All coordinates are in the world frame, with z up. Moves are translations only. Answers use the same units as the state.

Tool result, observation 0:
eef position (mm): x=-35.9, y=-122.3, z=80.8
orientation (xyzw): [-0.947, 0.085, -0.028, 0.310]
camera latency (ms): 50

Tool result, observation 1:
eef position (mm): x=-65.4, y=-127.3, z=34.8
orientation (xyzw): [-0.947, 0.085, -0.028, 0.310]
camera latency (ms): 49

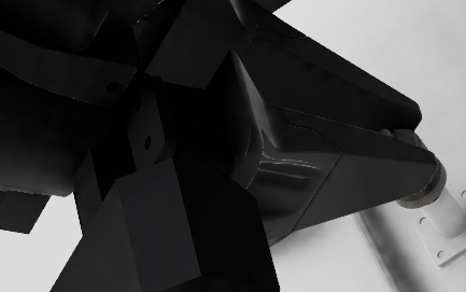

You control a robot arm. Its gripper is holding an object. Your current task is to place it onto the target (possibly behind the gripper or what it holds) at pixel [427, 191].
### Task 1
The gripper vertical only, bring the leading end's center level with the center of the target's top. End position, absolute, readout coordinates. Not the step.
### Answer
x=-65.4, y=-127.3, z=33.9

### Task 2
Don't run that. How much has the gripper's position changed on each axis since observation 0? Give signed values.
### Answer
x=-29.5, y=-5.0, z=-46.0
